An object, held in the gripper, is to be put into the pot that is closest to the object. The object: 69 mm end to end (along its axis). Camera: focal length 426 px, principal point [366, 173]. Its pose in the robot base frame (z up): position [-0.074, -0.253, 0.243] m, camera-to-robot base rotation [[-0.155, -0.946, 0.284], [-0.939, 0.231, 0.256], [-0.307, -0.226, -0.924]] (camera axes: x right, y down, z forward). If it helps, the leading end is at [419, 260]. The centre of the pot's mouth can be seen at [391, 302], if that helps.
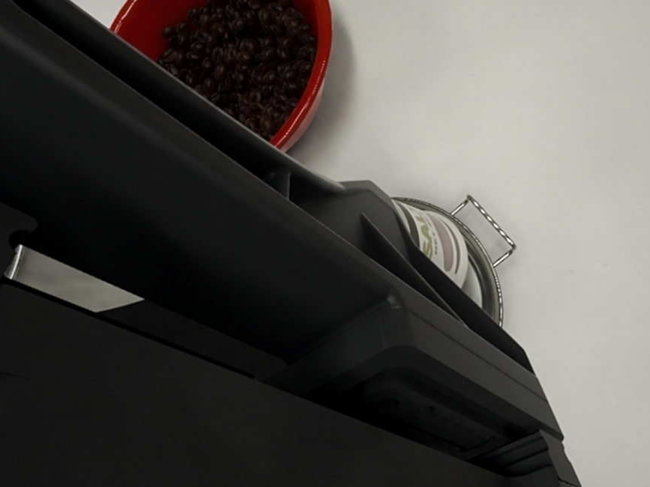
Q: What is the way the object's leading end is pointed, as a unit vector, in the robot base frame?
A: [-0.14, -0.25, -0.96]
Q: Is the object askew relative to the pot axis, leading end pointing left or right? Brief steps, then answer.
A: Leading end at [419, 260]
10 mm back along its center line: [409, 257]
If it were straight, that would be at [415, 260]
The difference has a component of 6.1 px left
At about 2.31 px/mm, that's 6.1 / 2.31 = 2.6 mm
Its rear end leans asin(2.6 / 10) = 15° that way, so its leading end points right
Final answer: Right
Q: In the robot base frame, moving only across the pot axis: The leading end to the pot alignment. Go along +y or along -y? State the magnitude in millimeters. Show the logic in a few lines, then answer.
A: Move right ≈ -15.5 mm, along [-0.16, -0.99, 0.00]
Move down in the image ≈ 18.3 mm, along [-0.99, 0.16, 0.00]
y: -15.5 × -0.99 + 18.3 × 0.16 = 18.3 mm
Final answer: +y, 18.3 mm
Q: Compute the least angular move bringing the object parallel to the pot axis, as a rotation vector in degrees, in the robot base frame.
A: [14, -8, 0]
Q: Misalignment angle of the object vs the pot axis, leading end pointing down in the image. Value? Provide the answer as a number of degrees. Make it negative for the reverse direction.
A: 6
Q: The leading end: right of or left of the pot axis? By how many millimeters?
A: Right, 15.5 mm
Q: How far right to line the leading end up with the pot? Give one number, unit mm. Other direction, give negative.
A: -15.5
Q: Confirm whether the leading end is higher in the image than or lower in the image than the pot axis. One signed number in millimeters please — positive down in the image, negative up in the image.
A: -18.3
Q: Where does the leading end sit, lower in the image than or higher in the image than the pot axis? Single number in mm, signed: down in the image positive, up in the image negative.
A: -18.3
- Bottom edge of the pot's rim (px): [392, 416]
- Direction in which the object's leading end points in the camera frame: [0.55, 0.29, 0.79]
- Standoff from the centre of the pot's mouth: 7.5 mm
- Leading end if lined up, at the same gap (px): [386, 303]
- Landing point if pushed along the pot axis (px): [422, 261]
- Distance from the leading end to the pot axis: 24.0 mm
